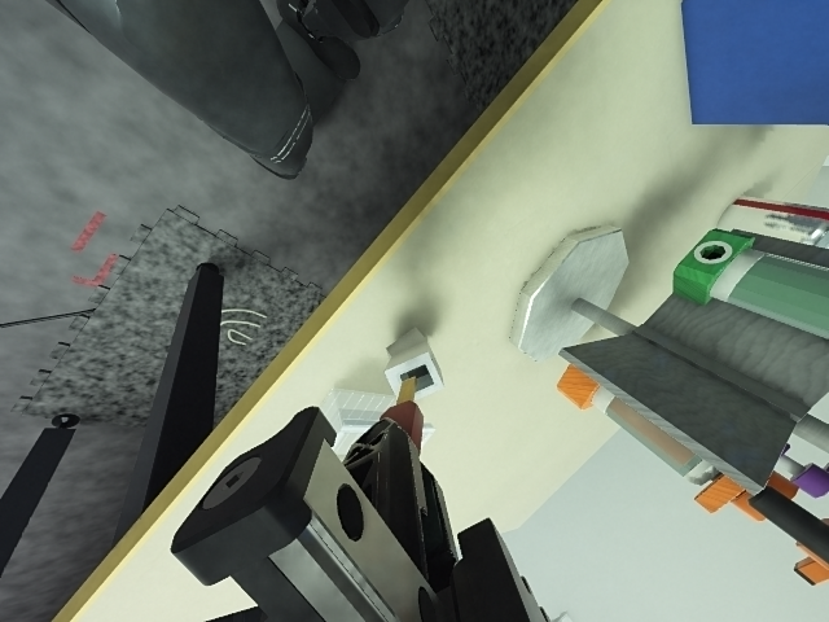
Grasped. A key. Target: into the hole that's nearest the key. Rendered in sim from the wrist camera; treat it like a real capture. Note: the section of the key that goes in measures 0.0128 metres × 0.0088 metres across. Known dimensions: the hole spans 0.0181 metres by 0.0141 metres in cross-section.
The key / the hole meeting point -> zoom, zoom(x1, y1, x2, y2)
zoom(360, 320, 490, 450)
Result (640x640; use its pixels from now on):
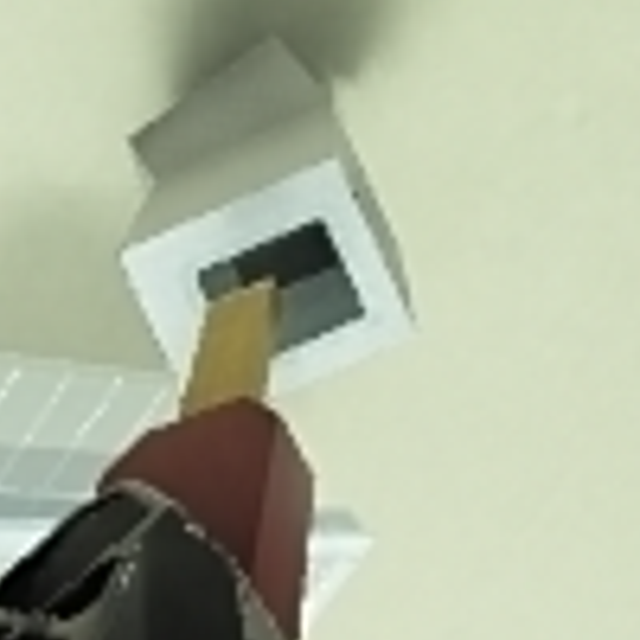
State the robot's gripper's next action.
Swing the key's tail end 15° toward the viewer, pivoting on its leading end. Move the key 4.2 mm to the right and 2.3 mm away from the viewer. Then push it straight in.
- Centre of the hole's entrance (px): (280, 294)
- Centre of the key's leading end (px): (246, 293)
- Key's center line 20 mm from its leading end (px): (224, 394)
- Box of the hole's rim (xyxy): [193, 215, 368, 372]
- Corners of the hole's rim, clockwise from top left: (193, 272), (322, 215), (368, 316), (239, 372)
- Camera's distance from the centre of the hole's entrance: 17.8 cm
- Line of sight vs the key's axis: 32°
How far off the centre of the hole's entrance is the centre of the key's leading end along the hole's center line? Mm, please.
Unclear from this far: about 5 to 24 mm. A closer look would help.
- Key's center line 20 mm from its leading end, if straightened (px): (236, 350)
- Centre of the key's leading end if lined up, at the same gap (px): (278, 317)
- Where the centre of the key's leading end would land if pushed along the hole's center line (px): (250, 272)
